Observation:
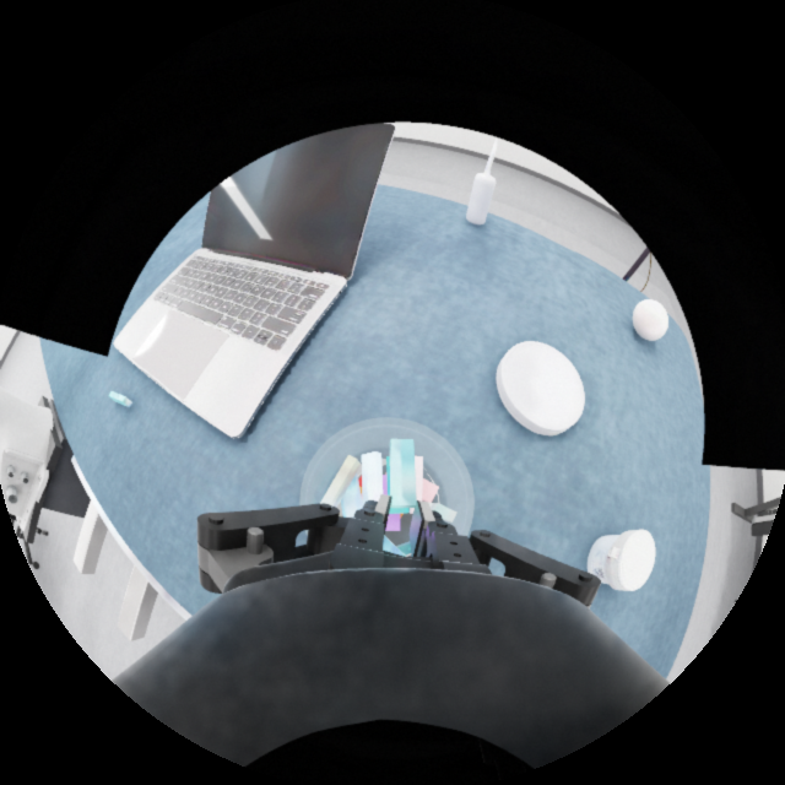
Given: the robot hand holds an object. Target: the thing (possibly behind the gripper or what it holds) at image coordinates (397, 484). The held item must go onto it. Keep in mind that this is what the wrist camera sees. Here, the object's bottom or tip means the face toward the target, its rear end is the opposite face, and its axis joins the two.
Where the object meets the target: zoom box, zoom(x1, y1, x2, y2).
zoom(330, 420, 460, 550)
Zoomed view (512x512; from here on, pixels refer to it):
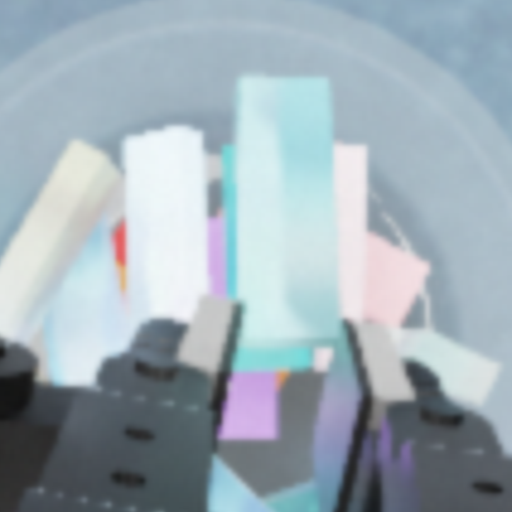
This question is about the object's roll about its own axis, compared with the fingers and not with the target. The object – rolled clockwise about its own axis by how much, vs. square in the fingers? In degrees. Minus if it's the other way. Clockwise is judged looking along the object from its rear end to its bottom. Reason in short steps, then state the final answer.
Across its bottom, its midline runs from (236, 216) to (328, 217)
Square in the fingers, that would run from (236, 208) to (328, 225)
So it's rolled about 11° counterclockwise
Answer: -11
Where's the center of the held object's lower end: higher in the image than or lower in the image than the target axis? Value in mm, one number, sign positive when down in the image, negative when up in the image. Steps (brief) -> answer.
Bottom at (282, 217), target at (266, 255)
Gap along the axis ≈ 29.1 mm
Pushed straight on, it lands at (271, 243)
Its miss has a component of 11.3 px up in the image
Scale that way ≈ 5.4 px/mm
Offset = 11.3 / 5.4 = 2.1 mm
Answer: -2.1
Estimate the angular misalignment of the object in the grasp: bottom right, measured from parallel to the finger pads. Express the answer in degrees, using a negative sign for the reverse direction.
-2
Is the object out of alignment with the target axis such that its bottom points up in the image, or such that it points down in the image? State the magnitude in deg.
Hard to tell from this view: somewhere between 3 degrees down and 32 degrees down. I'd look again from closer, or from another side.
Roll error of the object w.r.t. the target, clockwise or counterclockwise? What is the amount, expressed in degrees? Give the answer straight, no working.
2 degrees clockwise
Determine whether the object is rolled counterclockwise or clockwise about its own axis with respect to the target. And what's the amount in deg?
2 degrees clockwise
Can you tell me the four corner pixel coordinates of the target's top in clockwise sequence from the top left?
(220, 143), (300, 141), (313, 368), (229, 372)
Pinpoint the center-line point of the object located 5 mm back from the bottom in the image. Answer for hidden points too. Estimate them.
(286, 207)
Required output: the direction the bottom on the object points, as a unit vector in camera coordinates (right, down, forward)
[-0.10, 0.55, 0.83]
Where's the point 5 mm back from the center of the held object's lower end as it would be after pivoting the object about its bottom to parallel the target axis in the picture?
(285, 211)
